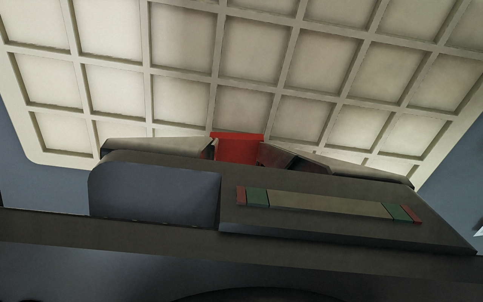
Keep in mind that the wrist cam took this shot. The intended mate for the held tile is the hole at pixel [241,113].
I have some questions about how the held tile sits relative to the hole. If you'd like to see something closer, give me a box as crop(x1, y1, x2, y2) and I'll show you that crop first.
crop(170, 40, 350, 220)
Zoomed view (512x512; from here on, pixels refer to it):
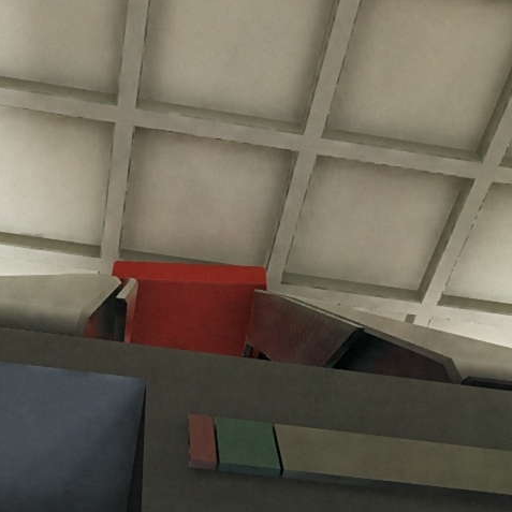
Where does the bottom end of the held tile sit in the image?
(187, 319)
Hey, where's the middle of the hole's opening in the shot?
(203, 208)
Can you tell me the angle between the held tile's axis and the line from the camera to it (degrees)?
41.3
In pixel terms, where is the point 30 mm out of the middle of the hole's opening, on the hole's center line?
(200, 324)
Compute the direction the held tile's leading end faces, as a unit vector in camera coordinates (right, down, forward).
[0.01, -0.66, 0.75]
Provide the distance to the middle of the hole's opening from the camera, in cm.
14.2 cm
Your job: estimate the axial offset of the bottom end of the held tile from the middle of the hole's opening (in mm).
9.7
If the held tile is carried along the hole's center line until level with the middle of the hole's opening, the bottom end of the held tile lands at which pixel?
(188, 285)
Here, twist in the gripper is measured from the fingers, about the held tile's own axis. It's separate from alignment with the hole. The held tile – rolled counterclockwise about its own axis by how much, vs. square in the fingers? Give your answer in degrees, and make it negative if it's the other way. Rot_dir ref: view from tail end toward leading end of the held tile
6.9
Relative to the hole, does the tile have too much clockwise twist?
No.
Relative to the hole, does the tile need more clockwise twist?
Yes.
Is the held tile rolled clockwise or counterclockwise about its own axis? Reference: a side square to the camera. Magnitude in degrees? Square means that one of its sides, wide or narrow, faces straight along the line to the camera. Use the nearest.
0.7 degrees clockwise
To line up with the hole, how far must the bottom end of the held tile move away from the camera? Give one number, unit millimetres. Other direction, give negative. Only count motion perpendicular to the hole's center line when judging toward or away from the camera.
-16.6
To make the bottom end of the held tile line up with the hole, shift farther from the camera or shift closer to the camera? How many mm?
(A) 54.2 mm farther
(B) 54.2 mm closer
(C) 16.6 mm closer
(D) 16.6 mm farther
C
